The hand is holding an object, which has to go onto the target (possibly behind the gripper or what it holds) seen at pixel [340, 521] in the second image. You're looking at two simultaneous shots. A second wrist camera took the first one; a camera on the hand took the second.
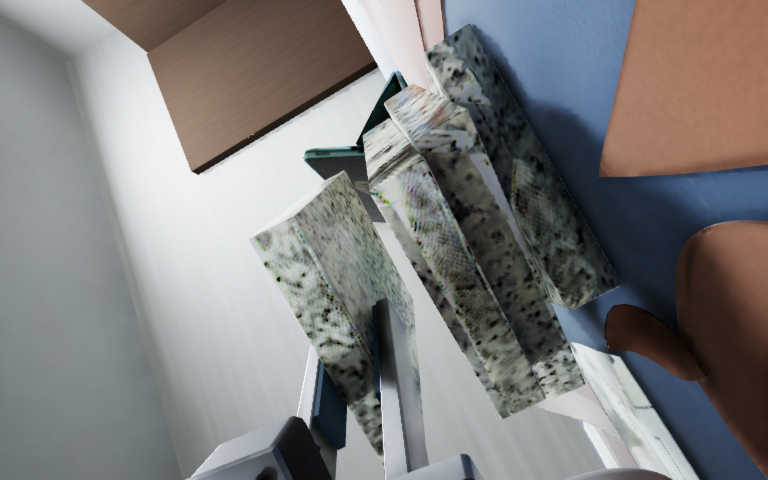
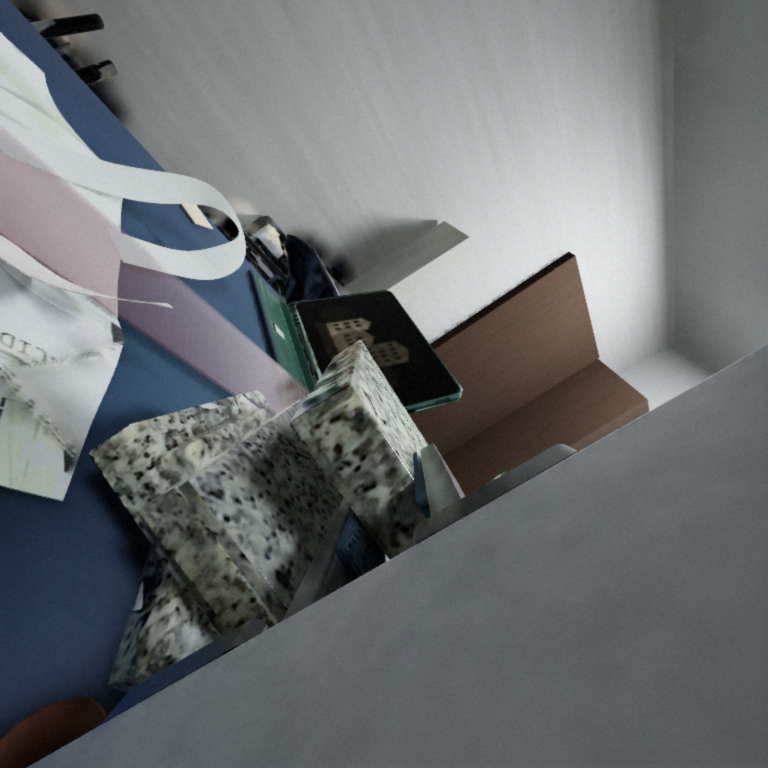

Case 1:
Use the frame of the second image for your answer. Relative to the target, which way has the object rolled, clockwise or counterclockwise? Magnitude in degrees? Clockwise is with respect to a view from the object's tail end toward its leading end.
Counterclockwise, 6 degrees

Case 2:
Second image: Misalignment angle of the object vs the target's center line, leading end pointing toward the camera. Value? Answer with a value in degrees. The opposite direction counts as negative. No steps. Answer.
4

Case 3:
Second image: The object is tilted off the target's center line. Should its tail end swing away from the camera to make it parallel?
No

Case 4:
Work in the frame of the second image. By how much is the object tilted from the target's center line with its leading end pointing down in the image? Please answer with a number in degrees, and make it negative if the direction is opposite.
-1

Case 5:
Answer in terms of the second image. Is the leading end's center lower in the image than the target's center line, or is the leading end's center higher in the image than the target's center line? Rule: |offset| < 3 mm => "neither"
Higher

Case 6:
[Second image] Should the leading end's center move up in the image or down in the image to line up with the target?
Down

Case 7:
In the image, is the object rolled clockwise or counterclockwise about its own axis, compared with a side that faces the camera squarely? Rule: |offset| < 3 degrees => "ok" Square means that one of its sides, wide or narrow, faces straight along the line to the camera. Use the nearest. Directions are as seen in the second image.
Counterclockwise

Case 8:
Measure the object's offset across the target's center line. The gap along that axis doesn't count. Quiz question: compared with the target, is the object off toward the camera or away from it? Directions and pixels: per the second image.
Away from it
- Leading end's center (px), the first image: (375, 276)
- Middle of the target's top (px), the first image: (417, 248)
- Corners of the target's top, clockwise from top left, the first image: (361, 135), (440, 276), (502, 421), (365, 186)
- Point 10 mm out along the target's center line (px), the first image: (401, 257)
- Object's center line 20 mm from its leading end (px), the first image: (344, 290)
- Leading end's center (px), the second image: (384, 473)
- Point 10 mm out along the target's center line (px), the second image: (358, 510)
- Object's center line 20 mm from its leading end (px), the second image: (419, 452)
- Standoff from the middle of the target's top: 28.7 mm
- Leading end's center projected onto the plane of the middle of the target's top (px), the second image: (336, 503)
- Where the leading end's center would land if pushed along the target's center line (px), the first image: (421, 252)

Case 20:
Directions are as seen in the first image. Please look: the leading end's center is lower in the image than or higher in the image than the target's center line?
Lower
